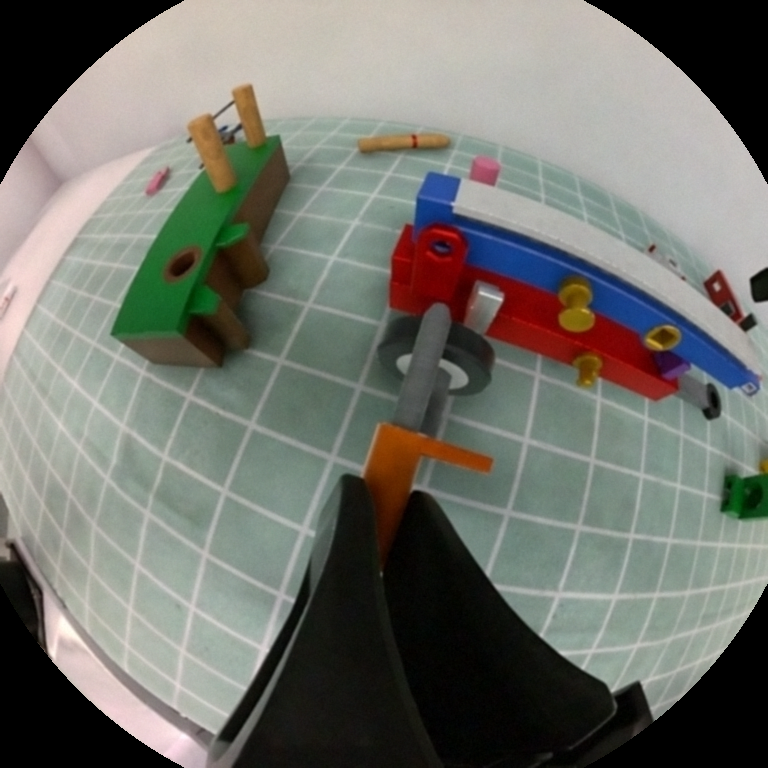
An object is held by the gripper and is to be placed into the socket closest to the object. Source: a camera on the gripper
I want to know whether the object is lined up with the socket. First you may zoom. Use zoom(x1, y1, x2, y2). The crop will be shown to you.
zoom(350, 230, 570, 450)
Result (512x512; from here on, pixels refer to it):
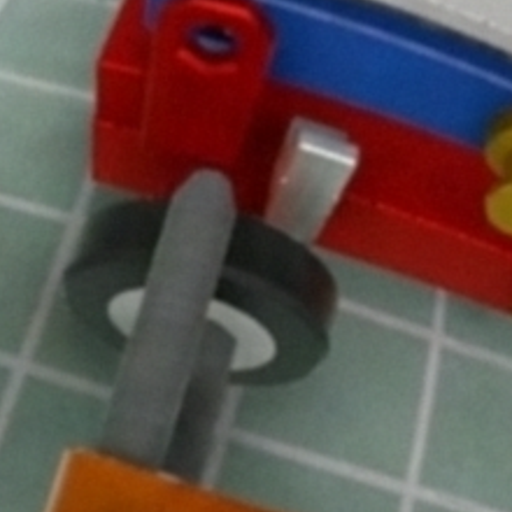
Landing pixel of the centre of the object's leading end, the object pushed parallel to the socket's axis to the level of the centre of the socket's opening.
[251, 28]
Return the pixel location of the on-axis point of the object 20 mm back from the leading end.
[168, 324]
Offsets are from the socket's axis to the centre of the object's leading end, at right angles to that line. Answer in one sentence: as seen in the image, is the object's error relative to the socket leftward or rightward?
Its error is rightward.
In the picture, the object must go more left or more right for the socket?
More left
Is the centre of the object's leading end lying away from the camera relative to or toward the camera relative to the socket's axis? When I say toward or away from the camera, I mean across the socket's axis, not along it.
toward
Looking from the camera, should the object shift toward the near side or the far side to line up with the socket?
Far side
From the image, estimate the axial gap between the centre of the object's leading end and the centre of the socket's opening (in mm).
29.7
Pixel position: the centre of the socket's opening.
[210, 49]
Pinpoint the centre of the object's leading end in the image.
[212, 178]
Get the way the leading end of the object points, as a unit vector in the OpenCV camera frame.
[0.31, -0.94, 0.16]
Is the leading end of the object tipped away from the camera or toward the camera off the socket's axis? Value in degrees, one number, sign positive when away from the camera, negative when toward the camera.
-9
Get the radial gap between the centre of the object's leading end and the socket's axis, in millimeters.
8.7
